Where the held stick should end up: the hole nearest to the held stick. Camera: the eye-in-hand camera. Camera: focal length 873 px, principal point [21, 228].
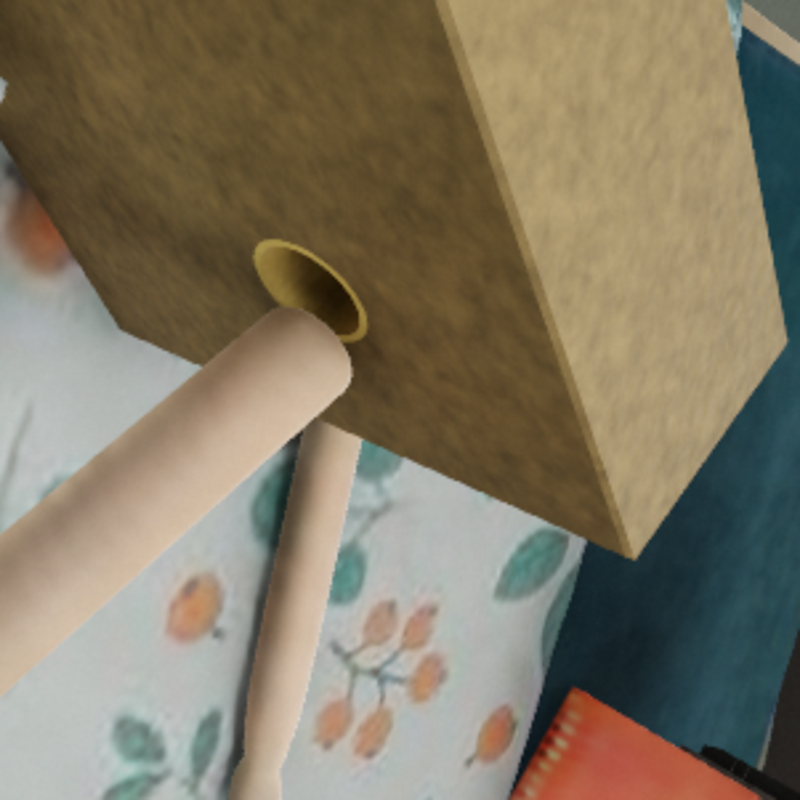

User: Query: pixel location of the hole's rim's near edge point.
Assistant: [326, 269]

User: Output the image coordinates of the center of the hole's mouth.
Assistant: [307, 291]

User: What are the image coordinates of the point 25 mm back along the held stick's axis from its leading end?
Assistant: [208, 434]

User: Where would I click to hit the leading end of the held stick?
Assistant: [323, 335]

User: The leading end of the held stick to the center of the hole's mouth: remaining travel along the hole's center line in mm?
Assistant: 2.1 mm

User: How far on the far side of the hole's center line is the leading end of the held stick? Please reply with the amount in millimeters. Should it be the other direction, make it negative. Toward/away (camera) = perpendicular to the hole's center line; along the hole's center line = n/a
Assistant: 3.9

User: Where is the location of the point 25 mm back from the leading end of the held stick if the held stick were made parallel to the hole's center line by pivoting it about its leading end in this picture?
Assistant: [219, 447]

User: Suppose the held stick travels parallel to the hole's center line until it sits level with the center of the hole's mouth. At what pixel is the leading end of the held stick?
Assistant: [331, 326]

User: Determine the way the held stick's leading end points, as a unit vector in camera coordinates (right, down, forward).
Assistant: [0.78, -0.56, 0.27]

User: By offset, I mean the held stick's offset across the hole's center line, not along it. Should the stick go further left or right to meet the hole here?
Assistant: left

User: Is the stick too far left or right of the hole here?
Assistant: right

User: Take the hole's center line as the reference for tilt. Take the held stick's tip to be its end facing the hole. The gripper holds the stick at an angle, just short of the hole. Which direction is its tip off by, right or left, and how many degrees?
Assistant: Right, 6 degrees

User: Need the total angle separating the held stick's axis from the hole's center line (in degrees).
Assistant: 6
